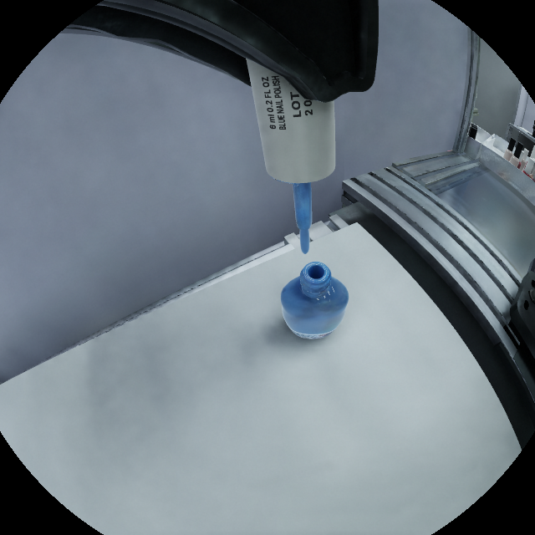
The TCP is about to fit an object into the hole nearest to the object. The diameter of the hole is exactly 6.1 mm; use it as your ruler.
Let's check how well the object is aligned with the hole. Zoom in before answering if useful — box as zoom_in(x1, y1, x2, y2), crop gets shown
zoom_in(230, 180, 360, 310)
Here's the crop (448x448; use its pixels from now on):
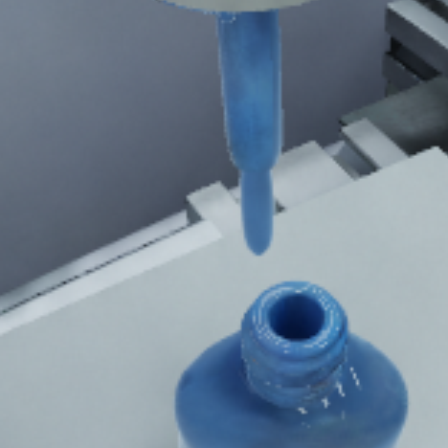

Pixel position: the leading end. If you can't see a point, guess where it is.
(258, 250)

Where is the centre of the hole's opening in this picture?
(296, 316)

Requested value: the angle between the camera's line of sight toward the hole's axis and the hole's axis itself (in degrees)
35°

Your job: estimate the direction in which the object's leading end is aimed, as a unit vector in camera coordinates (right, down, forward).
[0.16, 0.56, 0.81]

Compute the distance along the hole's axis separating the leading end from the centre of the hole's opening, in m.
0.0102 m

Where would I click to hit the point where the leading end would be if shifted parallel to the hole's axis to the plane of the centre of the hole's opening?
(260, 308)

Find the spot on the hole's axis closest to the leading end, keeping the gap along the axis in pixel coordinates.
(298, 258)

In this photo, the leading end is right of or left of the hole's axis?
left

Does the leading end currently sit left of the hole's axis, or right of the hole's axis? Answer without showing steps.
left

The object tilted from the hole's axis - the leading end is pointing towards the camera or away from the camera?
away

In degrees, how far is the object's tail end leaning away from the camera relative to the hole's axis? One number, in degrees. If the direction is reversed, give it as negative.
-2
